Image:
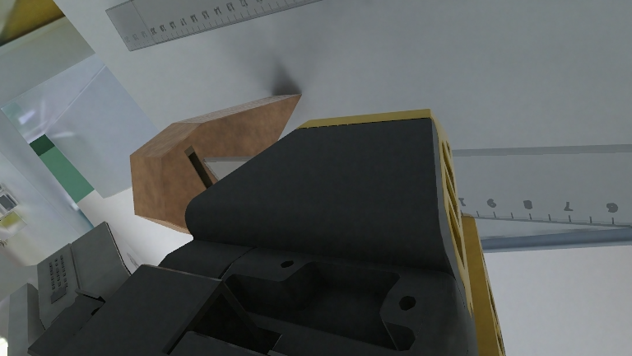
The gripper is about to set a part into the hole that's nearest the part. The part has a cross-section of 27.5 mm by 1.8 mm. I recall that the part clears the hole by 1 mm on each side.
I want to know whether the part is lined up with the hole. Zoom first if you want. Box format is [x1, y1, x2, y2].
[160, 110, 280, 230]
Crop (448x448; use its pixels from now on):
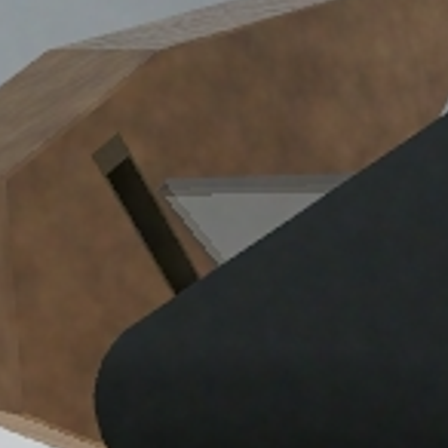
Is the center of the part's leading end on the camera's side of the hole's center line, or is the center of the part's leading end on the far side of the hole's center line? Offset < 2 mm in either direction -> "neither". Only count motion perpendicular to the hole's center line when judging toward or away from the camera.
far side
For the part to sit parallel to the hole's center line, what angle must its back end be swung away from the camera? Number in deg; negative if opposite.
0
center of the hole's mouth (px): (177, 270)
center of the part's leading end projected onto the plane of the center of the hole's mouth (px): (221, 268)
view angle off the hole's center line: 39°
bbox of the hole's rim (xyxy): [105, 155, 244, 377]
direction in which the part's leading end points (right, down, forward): [-0.79, -0.01, 0.61]
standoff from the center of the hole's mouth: 1 mm
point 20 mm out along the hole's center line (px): (296, 283)
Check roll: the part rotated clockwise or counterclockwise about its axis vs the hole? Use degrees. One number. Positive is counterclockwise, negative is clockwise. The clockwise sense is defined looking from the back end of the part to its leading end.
+8
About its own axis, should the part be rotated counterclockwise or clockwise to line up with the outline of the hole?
clockwise
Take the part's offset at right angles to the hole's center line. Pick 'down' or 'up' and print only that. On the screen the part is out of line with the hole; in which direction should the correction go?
down
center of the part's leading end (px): (224, 269)
